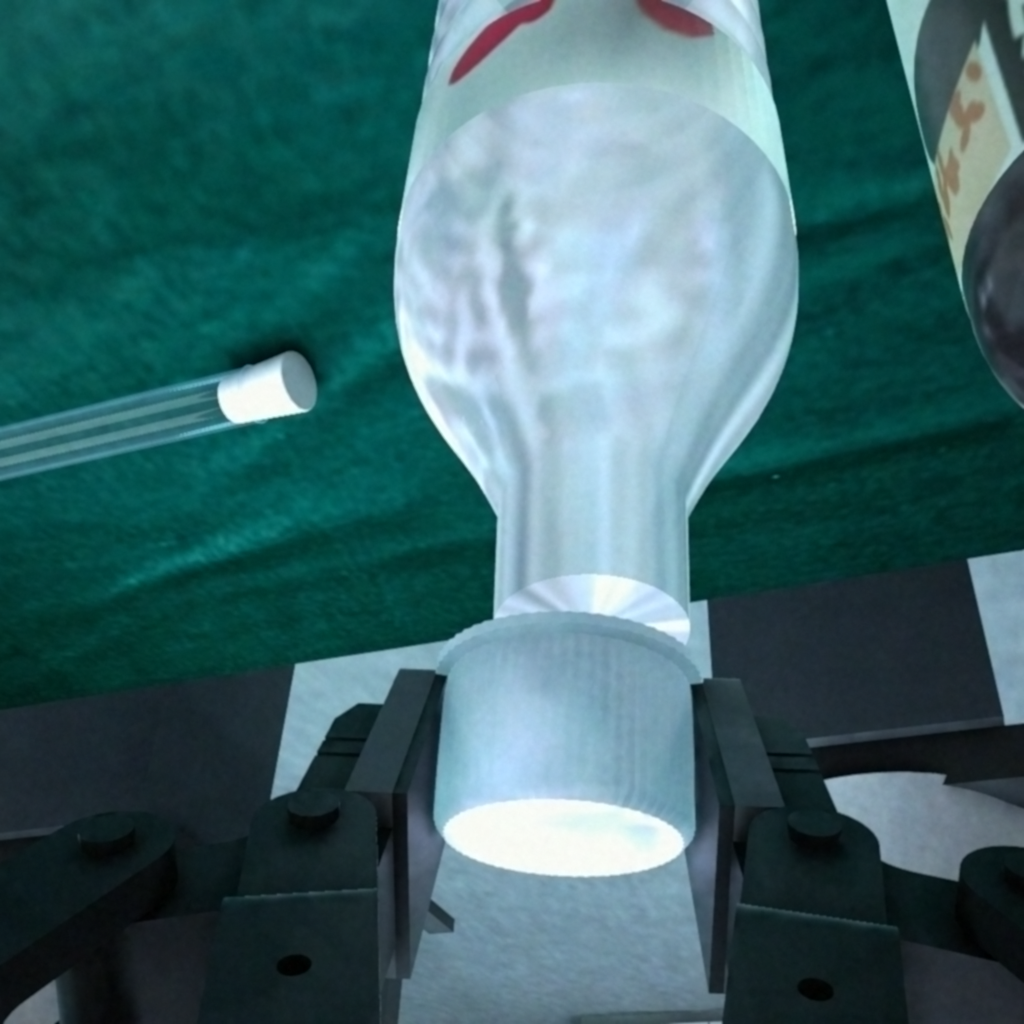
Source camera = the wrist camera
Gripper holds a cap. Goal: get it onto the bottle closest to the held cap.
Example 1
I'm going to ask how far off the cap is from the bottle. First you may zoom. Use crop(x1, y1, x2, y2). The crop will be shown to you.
crop(320, 500, 720, 900)
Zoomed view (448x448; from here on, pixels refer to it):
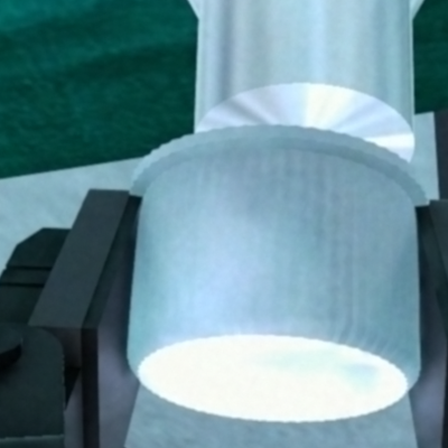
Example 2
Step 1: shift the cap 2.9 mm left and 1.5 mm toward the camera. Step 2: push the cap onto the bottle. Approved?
No. That move goes the wrong way. Swing the cap's rear end 4° toward the camera, pivoting on its leading end. Move the cap 2.9 mm right and 1.5 mm toward the camera. Then guide it straight on.
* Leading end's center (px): (278, 195)
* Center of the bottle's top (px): (303, 147)
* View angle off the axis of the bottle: 58°
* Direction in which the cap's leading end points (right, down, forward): [0.06, -0.83, 0.55]
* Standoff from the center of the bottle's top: 5.7 mm
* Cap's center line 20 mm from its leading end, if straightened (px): (275, 358)
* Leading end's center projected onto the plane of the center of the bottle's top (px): (279, 153)
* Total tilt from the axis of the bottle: 4°
